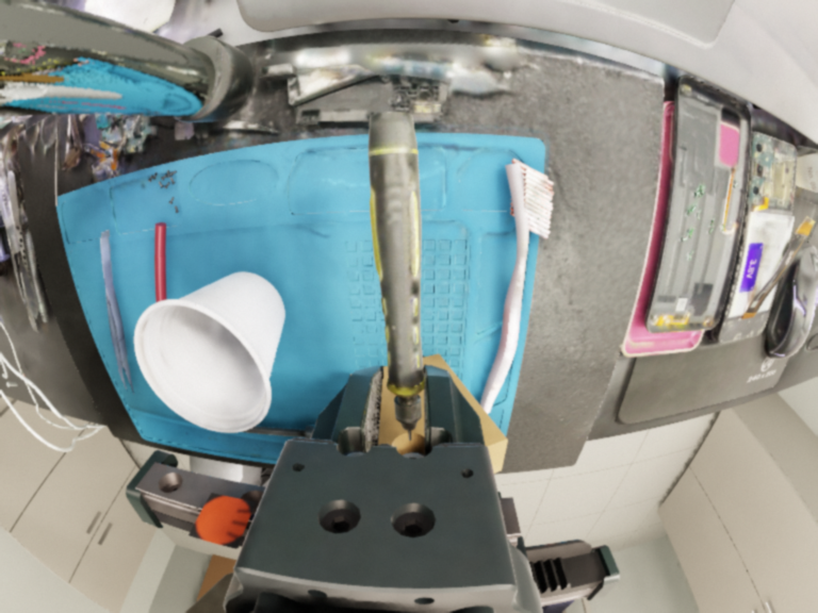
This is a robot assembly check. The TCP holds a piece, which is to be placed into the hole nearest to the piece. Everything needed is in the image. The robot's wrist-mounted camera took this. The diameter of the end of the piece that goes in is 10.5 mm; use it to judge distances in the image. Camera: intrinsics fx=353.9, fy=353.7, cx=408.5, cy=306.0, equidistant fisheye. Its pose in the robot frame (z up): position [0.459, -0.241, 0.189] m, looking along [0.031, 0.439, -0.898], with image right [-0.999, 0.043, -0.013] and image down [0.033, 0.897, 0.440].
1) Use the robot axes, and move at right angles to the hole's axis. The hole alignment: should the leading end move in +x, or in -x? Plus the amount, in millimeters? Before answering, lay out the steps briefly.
Move right ≈ -0.2 mm, along [-1.00, 0.00, -0.06]
Move away from the camera ≈ 0.2 mm, along [0.06, 0.00, -1.00]
x: -0.2 × -1.0 + 0.2 × 0.06 = 0.2 mm
Final answer: +x, 0.2 mm
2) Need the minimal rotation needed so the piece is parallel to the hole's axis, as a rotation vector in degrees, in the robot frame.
[-8, 0, -1]
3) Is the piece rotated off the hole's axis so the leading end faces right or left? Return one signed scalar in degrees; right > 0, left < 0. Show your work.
Leading end at (410, 440)
50 mm back along its center line: (403, 330)
If it were straight, that would be at (404, 339)
The difference has a component of 0.3 px left
At about 2.9 px/mm, that's 0.3 / 2.9 = 0.1 mm
Its back end leans asin(0.1 / 50) = 0° that way
Final answer: 0
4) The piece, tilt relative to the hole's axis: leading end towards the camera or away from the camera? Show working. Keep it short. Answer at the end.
If it were straight, the piece would be seen about 42° from end-on
It's seen about 50° from end-on
Its back end leans 50 - 42 = 8° away from the camera, so its leading end points towards the camera
Final answer: towards
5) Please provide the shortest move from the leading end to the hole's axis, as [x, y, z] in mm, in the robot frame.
[0.2, 0.0, -0.2]
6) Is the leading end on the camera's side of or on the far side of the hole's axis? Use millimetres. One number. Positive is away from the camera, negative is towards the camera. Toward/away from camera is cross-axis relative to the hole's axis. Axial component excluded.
-0.2
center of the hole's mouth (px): (410, 445)
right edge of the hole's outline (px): (428, 444)
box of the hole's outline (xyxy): [391, 432, 428, 459]
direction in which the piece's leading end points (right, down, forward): [0.05, 0.95, 0.31]
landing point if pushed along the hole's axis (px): (410, 445)
